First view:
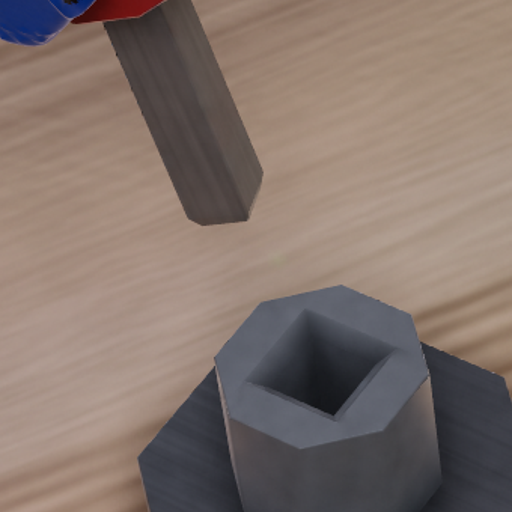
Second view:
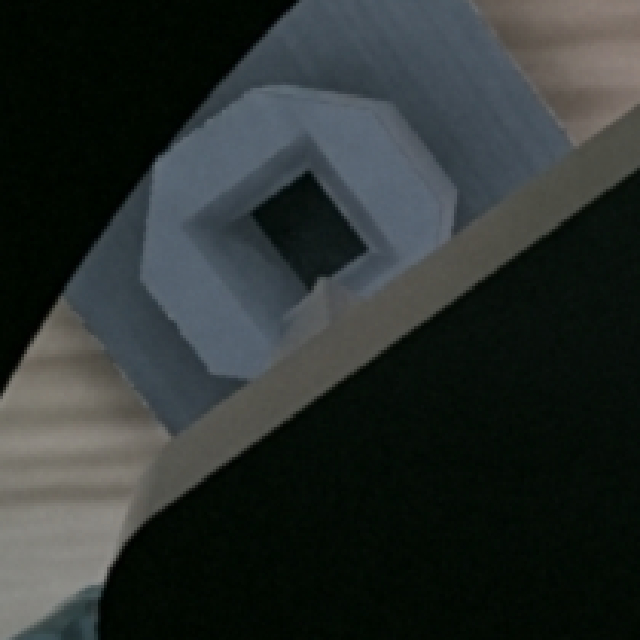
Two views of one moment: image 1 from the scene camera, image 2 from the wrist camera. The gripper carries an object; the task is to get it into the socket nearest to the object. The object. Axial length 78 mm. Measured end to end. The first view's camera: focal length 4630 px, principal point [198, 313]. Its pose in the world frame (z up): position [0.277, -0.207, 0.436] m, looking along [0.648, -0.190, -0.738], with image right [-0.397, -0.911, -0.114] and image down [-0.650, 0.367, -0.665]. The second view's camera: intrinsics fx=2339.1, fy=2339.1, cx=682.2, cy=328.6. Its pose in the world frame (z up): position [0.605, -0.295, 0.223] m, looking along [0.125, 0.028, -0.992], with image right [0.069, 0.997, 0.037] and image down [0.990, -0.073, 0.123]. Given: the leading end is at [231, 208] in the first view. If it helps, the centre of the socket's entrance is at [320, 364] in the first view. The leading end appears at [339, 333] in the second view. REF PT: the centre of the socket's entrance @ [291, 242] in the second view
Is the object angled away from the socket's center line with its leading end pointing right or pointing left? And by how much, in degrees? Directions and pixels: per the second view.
left, 9°

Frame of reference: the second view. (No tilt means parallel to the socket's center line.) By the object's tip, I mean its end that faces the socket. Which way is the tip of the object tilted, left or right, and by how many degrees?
Left, 9 degrees

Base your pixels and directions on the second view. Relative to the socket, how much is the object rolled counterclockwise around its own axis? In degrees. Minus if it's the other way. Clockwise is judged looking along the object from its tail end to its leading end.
22

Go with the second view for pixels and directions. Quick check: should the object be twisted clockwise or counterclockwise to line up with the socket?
clockwise

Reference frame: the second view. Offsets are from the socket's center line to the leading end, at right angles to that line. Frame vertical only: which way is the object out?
Toward the bottom

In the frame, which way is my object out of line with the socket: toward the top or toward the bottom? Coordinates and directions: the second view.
bottom

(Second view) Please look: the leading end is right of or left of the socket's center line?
right

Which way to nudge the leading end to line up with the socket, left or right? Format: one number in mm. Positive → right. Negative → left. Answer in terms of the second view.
-6.7

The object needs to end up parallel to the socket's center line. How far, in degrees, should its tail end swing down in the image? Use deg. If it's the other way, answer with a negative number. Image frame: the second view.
-13

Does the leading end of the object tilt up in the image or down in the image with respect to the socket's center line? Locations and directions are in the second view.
up
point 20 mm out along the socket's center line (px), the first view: [304, 249]
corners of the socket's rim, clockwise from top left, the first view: [306, 312], [391, 349], [335, 417], [250, 379]
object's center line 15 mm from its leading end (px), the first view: [187, 106]
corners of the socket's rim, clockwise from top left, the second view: [189, 226], [305, 140], [393, 258], [277, 342]
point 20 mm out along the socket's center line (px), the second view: [256, 265]
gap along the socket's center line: 25.7 mm
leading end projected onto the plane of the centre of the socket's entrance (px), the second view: [372, 295]
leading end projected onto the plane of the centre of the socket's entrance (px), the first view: [255, 357]
